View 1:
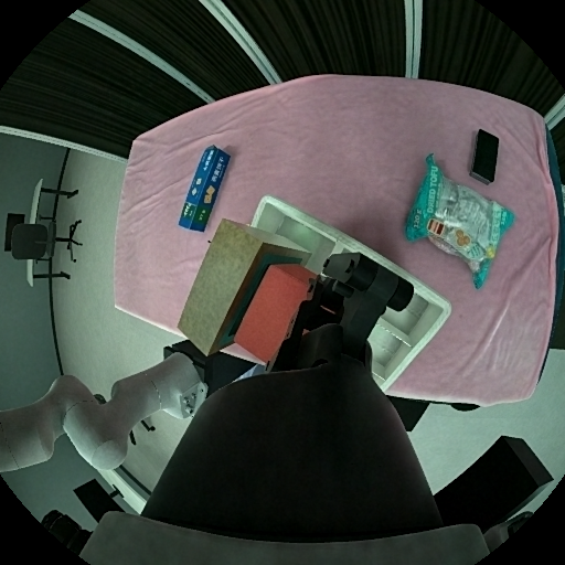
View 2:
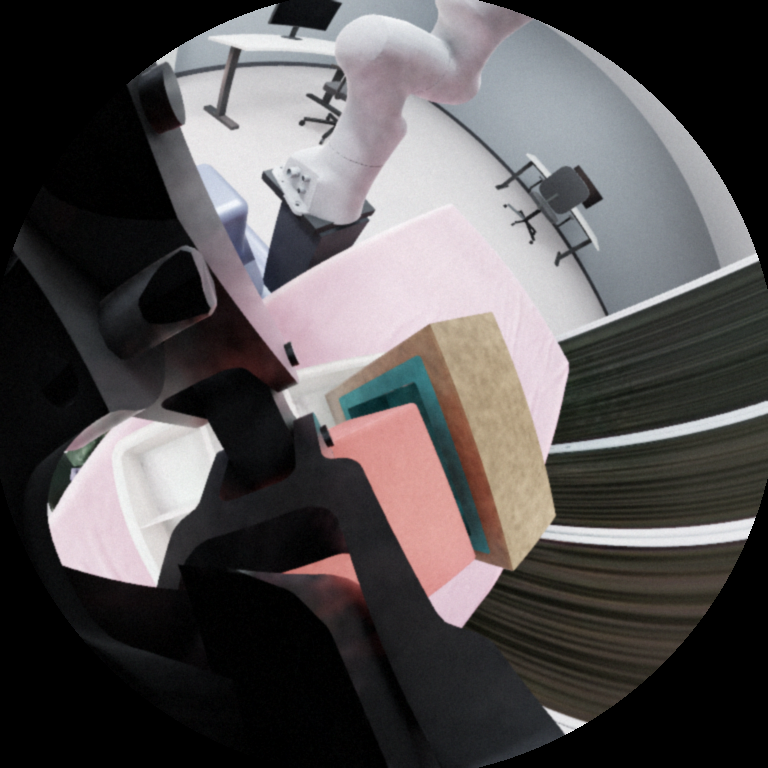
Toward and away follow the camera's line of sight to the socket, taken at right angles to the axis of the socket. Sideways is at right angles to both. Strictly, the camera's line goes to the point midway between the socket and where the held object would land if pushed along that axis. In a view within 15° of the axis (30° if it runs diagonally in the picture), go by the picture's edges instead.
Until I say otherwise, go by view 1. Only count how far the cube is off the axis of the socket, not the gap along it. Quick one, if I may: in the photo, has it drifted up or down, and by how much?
Up, 1.3 mm
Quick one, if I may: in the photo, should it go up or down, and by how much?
Down, 1.3 mm
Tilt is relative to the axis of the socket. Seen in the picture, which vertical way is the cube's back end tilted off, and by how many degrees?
Up, 3.0°
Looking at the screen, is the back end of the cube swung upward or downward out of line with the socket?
upward
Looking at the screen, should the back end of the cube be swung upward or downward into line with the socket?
downward
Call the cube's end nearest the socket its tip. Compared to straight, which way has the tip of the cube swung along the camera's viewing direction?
Toward the camera
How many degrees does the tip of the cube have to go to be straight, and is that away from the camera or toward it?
2.8°, away from the camera
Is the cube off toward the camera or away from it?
toward
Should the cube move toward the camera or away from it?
away
